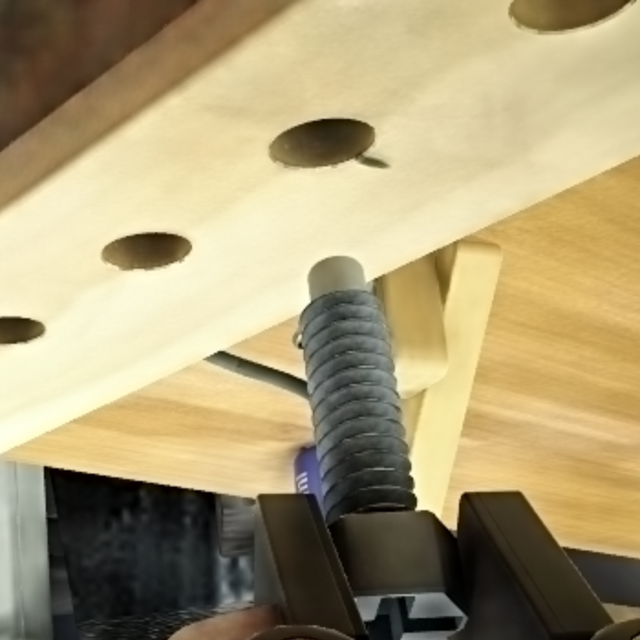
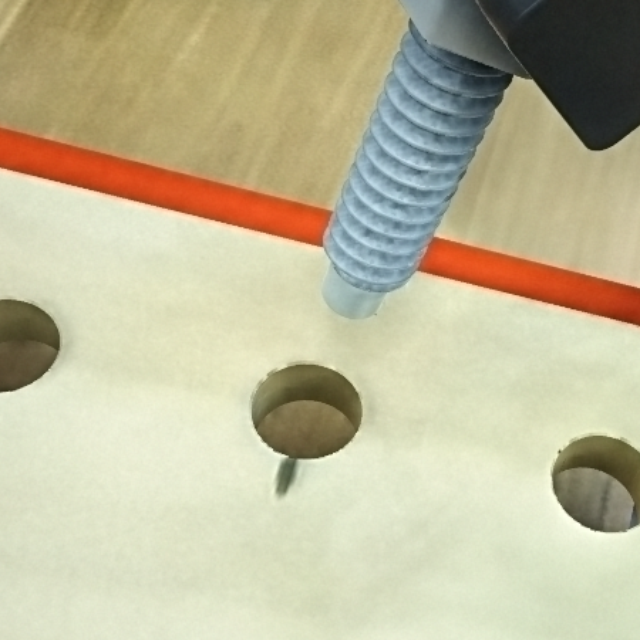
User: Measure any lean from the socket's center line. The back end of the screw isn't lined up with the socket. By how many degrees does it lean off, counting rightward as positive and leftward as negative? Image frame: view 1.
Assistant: +2°

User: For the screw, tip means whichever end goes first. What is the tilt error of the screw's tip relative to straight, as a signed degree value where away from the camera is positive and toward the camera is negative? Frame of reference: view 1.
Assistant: +16°

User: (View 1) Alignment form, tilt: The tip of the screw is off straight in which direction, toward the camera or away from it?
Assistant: The tip is off straight by 16° away from the camera.

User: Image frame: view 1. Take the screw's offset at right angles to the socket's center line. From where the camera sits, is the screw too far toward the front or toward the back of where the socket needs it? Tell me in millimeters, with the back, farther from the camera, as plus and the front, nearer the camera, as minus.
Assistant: -5.7 mm
